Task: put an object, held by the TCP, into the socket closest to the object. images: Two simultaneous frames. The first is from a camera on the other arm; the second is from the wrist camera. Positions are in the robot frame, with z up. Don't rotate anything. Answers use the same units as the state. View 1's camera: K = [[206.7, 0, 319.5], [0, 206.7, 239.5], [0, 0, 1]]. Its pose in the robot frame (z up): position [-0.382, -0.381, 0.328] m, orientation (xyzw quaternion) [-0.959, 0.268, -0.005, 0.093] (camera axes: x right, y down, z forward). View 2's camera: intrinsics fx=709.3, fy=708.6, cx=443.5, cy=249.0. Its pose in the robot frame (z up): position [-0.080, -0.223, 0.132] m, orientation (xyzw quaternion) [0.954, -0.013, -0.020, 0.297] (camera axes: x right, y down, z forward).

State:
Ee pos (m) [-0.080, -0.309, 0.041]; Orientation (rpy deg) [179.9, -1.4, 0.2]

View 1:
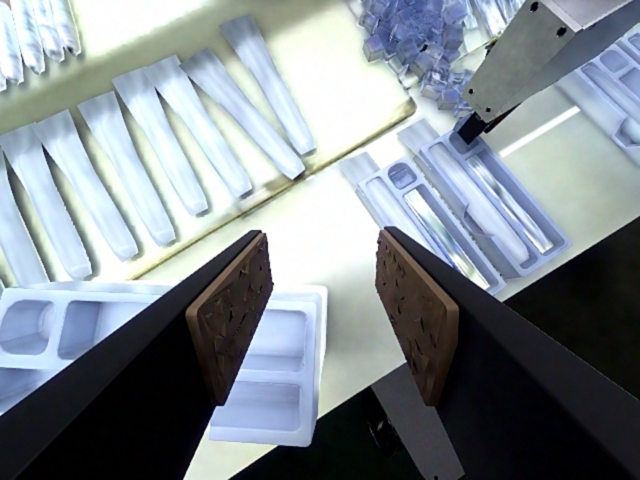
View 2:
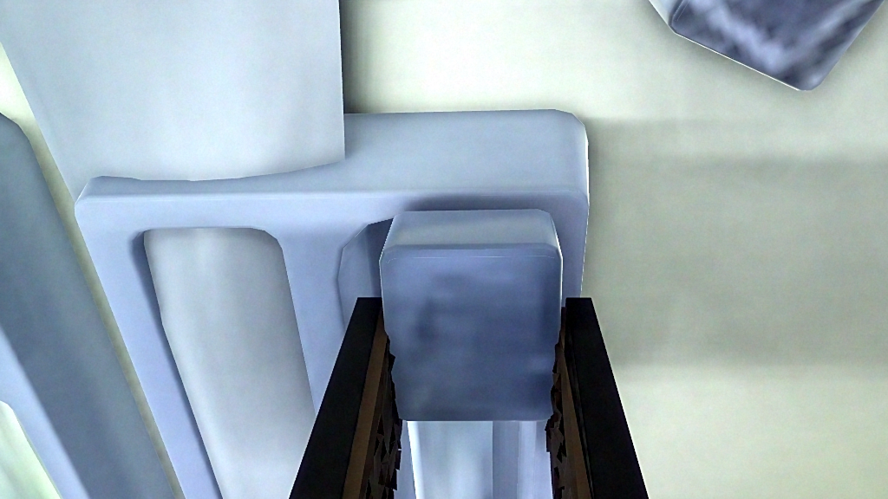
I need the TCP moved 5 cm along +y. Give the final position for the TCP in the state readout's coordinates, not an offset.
[-0.080, -0.259, 0.041]
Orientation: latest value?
[179.9, -1.4, 0.2]
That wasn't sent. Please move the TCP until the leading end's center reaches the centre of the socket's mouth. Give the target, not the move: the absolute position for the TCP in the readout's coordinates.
[-0.087, -0.318, 0.035]
